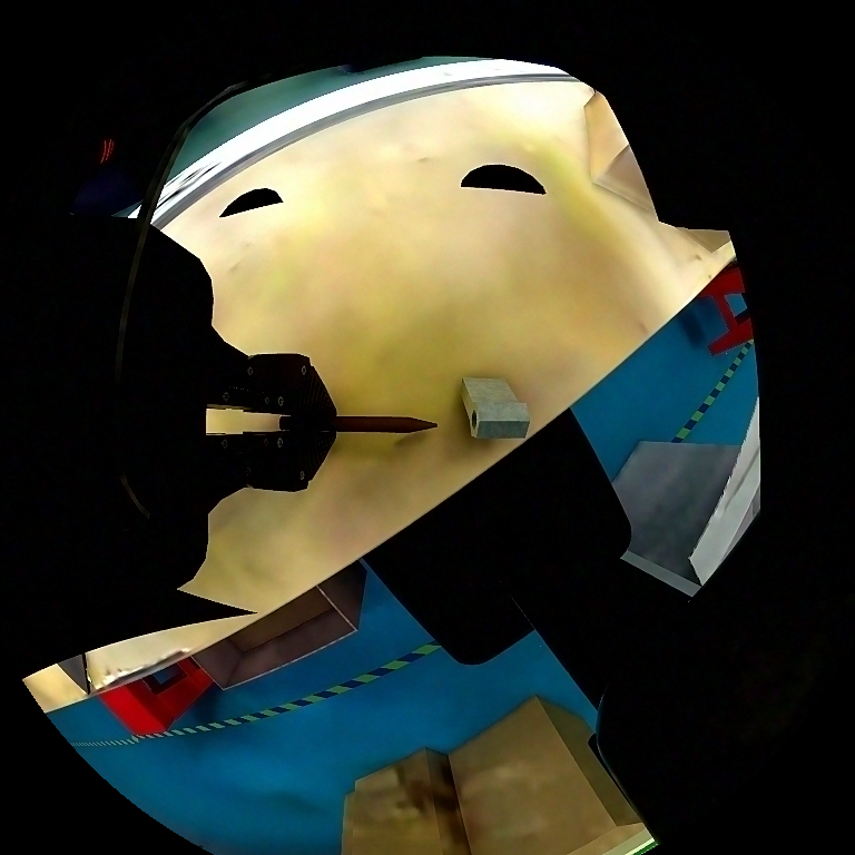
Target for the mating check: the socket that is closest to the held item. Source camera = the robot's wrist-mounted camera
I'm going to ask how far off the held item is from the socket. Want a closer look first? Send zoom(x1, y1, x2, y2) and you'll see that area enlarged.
zoom(380, 350, 520, 490)
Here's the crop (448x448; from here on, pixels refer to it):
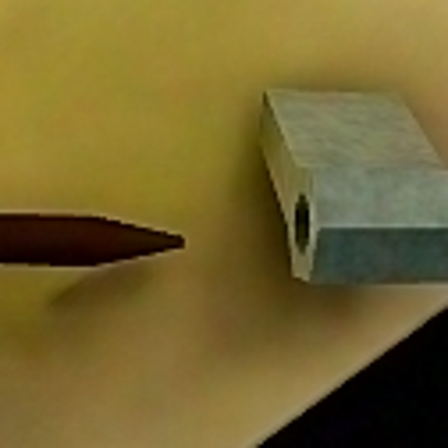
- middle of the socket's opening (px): (301, 223)
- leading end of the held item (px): (183, 242)
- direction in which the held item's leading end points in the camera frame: [1.00, 0.02, -0.06]
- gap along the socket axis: 23 mm
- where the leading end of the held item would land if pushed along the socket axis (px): (303, 242)
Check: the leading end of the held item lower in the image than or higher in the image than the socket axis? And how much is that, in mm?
lower, 4 mm
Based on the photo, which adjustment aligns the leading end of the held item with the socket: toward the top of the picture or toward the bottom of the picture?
up
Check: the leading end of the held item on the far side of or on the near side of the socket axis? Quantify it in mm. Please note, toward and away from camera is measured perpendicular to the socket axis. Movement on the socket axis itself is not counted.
Unclear from this view: somewhere between 5 mm to the near side and 8 mm to the far side. I'd look again from closer, or from another side.
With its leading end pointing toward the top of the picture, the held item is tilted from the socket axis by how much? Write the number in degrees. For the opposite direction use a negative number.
-1
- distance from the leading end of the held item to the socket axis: 4 mm
